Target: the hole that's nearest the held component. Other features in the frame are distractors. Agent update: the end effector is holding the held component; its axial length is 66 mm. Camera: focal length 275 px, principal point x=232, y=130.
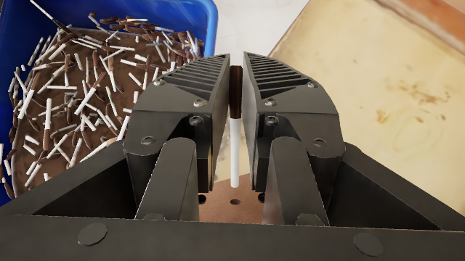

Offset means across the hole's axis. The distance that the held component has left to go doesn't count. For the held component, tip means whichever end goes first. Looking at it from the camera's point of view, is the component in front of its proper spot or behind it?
front

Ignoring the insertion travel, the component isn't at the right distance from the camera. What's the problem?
It's too close to the camera.

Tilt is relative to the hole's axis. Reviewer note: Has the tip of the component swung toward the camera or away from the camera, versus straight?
The tip has swung 2° away from the camera.

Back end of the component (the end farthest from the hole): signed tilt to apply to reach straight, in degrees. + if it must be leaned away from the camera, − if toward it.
2°

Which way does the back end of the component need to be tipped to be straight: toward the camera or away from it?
The back end needs to be tipped away from the camera.
